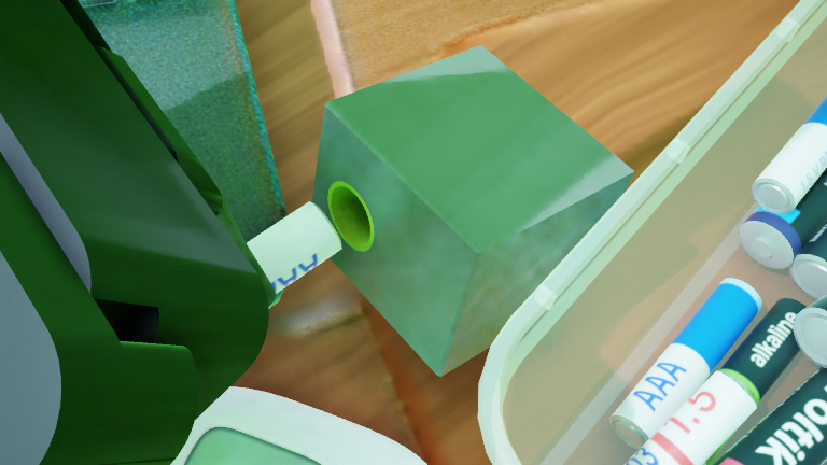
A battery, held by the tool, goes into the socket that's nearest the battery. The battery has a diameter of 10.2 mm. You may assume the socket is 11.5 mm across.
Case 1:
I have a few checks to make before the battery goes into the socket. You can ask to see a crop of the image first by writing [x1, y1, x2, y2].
[220, 130, 420, 330]
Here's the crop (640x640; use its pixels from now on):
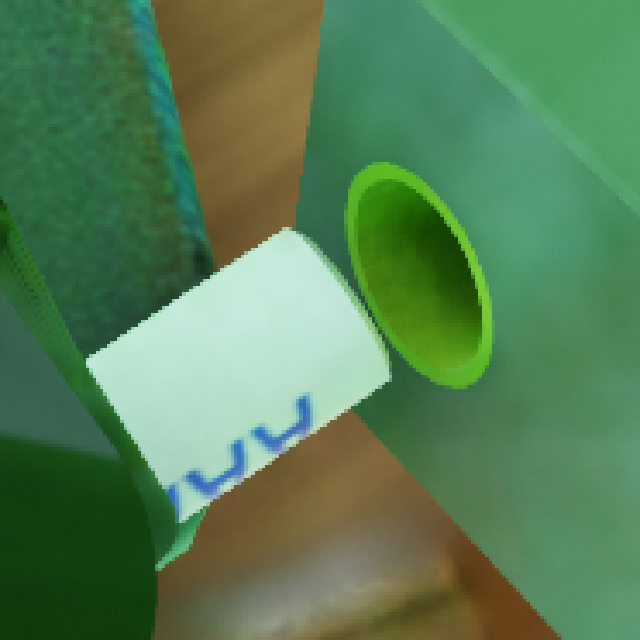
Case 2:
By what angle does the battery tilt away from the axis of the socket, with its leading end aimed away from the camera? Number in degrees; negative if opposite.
-19.3
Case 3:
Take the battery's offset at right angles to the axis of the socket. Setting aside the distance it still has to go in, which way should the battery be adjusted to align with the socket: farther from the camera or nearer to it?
Nearer
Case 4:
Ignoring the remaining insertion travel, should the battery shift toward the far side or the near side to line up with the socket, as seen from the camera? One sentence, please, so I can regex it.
It should shift toward the near side.
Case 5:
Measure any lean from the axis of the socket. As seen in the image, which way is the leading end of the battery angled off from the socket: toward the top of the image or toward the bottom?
top
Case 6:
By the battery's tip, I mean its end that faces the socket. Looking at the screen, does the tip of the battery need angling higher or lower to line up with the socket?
Lower
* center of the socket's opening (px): (417, 276)
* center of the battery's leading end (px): (344, 300)
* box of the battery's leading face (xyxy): [292, 222, 397, 376]
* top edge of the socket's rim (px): (374, 181)
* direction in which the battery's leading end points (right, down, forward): [0.80, -0.55, 0.22]
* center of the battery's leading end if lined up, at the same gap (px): (366, 299)
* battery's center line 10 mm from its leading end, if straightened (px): (195, 367)
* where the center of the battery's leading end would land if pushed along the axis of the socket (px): (395, 276)
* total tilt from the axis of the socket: 21.3°
